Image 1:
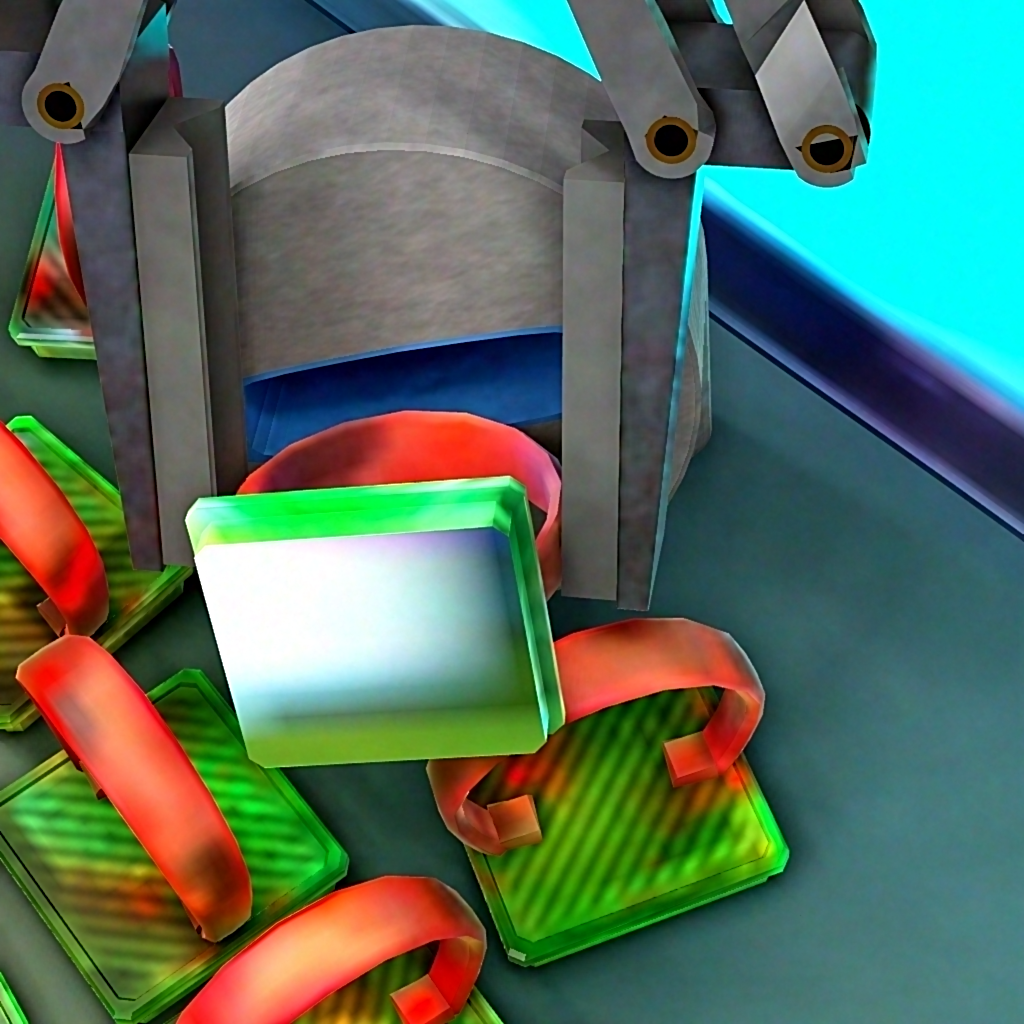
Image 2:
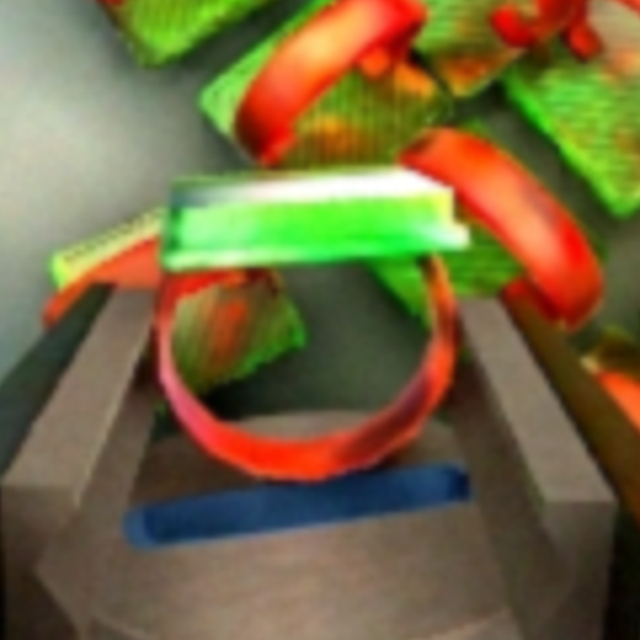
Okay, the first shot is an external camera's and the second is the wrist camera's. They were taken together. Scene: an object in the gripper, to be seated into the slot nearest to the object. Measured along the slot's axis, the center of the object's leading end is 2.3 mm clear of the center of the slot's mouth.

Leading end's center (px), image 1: (414, 440)
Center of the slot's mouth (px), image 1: (414, 395)
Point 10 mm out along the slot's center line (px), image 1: (406, 436)
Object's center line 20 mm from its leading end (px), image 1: (398, 523)
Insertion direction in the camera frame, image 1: [0.08, -0.61, 0.79]
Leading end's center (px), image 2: (311, 471)
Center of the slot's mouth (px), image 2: (312, 501)
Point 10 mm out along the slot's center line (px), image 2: (309, 440)
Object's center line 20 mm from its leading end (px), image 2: (306, 353)
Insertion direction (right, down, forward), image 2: [0.04, 0.99, 0.11]
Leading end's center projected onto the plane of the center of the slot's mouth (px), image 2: (312, 484)
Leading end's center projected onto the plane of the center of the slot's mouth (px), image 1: (416, 431)

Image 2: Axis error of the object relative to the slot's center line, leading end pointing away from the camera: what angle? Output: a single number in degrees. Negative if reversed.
1

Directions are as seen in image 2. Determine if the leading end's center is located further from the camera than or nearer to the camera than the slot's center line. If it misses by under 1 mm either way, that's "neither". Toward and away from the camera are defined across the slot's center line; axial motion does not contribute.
Further

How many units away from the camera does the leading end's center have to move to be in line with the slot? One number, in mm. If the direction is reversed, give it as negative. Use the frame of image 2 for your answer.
-6.3

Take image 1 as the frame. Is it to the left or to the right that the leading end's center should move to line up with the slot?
Left

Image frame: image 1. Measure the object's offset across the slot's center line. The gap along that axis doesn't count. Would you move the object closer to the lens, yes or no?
Yes
